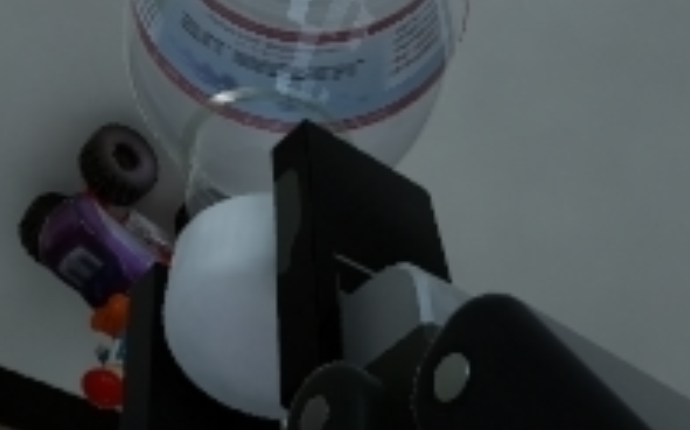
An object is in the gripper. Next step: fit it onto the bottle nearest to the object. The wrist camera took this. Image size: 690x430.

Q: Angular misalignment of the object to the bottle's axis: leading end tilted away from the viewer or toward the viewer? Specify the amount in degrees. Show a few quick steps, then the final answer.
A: If it were straight, the object would be seen about 45° from end-on
It's seen about 44° from end-on
Its tail end leans 45 - 44 = 1° toward the viewer, so its leading end points away from the viewer
Answer: 1 degree away
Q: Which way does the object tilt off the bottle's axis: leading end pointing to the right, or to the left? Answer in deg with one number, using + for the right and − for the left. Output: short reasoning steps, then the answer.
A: Leading end at (278, 276)
10 mm back along its center line: (271, 334)
If it were straight, that would be at (271, 335)
The difference has a component of 0.9 px to the left
At about 8.08 px/mm, that's 0.9 / 8.08 = 0.1 mm
Its tail end leans asin(0.1 / 10) = 1° that way, so its leading end points to the right
Answer: 1
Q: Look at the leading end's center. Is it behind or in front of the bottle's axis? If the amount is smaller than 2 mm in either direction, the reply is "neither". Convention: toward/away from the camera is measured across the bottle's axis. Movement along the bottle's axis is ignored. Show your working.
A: Leading end at (278, 276), bottle at (261, 209)
Gap along the axis ≈ 15.2 mm
Pushed straight on, it lands at (286, 198)
Its miss has a component of 15.4 px toward the viewer
Scale that way ≈ 5.32 px/mm
Offset = 15.4 / 5.32 = 2.9 mm
Answer: In front
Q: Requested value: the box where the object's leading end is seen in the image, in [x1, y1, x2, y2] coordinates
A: [173, 190, 386, 357]
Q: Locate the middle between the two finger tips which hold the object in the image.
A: (280, 241)
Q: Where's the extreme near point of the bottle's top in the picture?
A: (268, 148)
